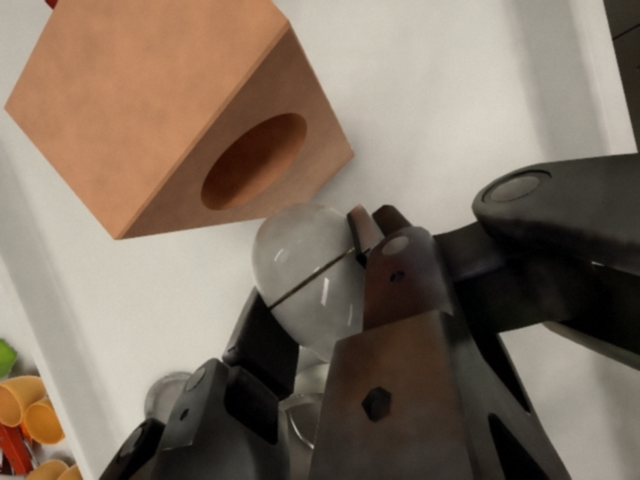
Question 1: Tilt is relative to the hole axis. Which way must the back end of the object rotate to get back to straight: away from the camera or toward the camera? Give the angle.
Away from the camera, 3°

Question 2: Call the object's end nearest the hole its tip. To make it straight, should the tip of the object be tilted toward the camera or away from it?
The tip should be tilted 3° toward the camera.

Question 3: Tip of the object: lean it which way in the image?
Left

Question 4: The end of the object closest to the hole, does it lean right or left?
It leans right.

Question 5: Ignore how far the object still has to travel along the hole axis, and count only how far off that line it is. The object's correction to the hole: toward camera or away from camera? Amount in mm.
Toward camera, 10 mm.

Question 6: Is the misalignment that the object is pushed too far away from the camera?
Yes

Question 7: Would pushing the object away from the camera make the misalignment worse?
Yes

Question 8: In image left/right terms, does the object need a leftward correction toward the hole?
No
